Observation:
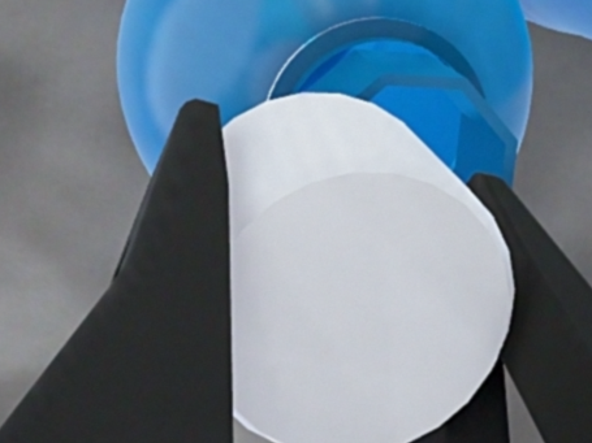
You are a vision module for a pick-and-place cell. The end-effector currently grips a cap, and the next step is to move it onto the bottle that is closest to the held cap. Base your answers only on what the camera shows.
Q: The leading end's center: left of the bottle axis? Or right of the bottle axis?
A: left
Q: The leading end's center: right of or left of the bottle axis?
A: left
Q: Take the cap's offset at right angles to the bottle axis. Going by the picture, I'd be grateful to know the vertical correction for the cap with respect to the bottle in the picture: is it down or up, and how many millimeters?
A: Up, 4 mm
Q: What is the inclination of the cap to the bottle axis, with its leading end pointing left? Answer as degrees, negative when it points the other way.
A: 4
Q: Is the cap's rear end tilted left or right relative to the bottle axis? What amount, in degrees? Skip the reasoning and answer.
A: right, 4°
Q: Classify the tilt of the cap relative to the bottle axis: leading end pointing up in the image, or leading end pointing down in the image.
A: up
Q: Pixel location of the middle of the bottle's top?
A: (414, 174)
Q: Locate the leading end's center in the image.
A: (310, 226)
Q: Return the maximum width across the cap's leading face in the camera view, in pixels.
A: 276 px
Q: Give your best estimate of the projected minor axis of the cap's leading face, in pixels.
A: 253 px
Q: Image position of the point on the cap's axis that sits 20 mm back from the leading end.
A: (350, 300)
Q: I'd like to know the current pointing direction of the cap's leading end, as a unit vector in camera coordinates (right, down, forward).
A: [-0.14, -0.28, 0.95]
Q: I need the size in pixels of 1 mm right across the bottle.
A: 8.4
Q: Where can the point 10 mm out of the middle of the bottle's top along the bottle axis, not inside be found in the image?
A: (434, 197)
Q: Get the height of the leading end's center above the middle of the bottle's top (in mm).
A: 6 mm
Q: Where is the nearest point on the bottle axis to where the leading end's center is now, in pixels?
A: (426, 188)
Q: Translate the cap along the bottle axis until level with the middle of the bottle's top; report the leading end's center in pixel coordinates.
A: (304, 210)
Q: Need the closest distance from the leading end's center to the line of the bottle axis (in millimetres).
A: 14 mm
